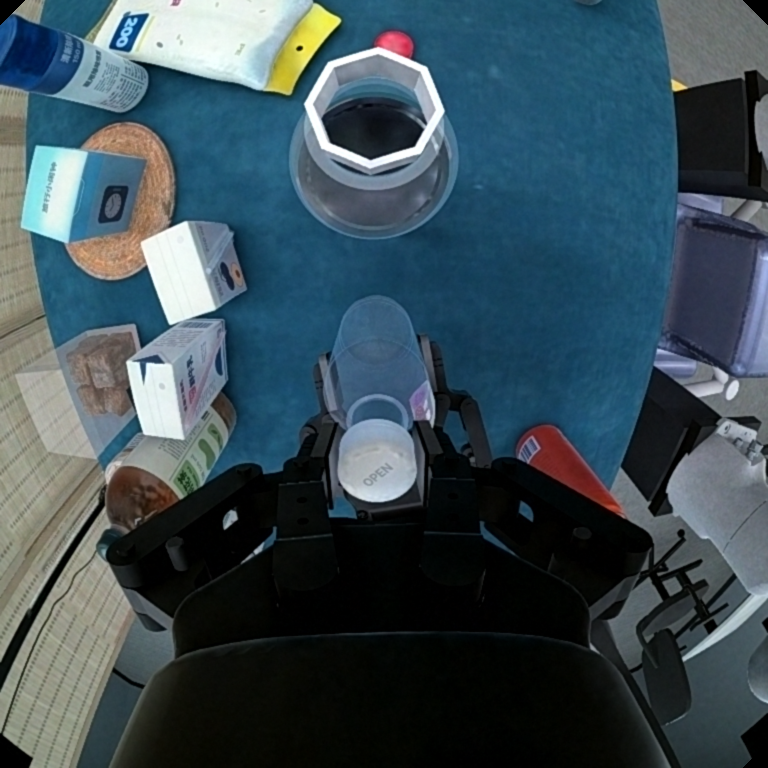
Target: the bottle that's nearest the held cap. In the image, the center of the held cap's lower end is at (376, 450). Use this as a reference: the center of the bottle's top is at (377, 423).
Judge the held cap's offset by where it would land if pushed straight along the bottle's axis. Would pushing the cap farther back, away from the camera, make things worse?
Yes
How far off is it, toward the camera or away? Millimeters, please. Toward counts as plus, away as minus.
-2.4 mm
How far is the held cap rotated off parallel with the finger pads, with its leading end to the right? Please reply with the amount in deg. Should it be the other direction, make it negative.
0
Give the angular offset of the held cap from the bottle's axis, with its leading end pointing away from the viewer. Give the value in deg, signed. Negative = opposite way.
+1
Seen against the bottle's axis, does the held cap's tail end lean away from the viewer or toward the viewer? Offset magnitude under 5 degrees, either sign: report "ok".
ok
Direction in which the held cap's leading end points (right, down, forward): [-0.02, -0.43, 0.90]
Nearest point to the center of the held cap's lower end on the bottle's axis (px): (378, 446)
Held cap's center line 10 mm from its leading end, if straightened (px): (377, 464)
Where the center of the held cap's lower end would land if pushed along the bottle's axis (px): (376, 427)
